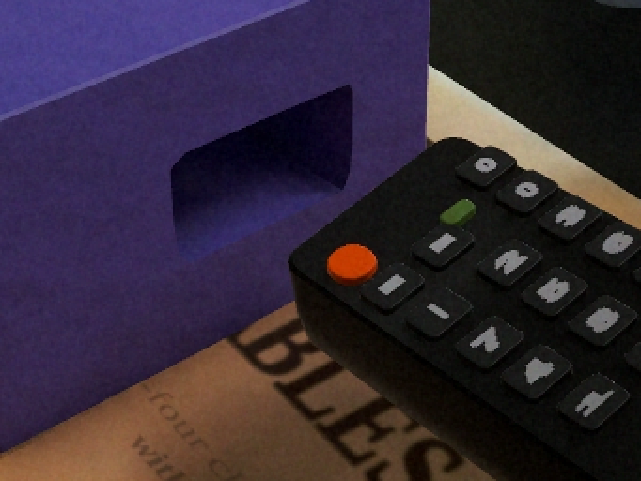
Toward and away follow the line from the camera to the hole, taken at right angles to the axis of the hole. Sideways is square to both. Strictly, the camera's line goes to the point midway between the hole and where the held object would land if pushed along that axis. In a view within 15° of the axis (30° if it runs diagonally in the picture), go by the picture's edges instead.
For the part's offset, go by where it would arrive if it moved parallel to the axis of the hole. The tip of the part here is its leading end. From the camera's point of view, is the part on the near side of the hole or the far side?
The near side.
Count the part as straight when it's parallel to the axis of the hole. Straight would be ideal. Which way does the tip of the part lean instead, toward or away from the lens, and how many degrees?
Toward the lens, 4°
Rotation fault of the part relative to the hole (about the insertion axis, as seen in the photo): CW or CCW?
CCW
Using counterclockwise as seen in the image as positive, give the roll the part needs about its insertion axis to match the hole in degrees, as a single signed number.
-12
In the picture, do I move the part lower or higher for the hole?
Move it lower in the picture.
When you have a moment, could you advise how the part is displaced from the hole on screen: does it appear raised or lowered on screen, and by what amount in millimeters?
Raised, 1 mm
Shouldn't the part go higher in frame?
No
